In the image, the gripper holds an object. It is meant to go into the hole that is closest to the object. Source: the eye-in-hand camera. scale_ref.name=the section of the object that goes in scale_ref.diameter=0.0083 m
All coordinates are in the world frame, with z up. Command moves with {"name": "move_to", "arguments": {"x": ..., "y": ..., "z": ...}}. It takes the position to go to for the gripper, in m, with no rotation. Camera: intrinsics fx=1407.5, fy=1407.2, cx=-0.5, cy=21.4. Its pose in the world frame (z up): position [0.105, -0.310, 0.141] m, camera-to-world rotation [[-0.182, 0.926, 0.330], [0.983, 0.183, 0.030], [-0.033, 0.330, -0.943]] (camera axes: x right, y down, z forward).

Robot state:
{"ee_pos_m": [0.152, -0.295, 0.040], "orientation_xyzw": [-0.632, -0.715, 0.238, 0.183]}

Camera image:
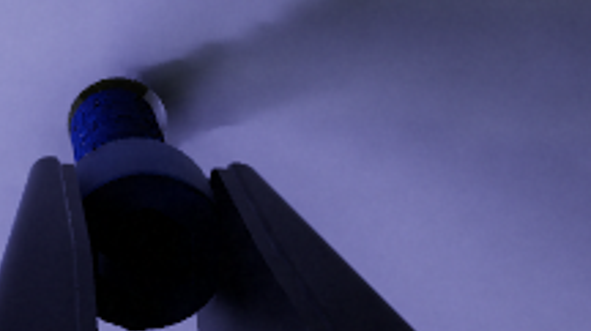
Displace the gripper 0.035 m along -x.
{"name": "move_to", "arguments": {"x": 0.117, "y": -0.295, "z": 0.040}}
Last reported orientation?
[-0.632, -0.715, 0.238, 0.183]
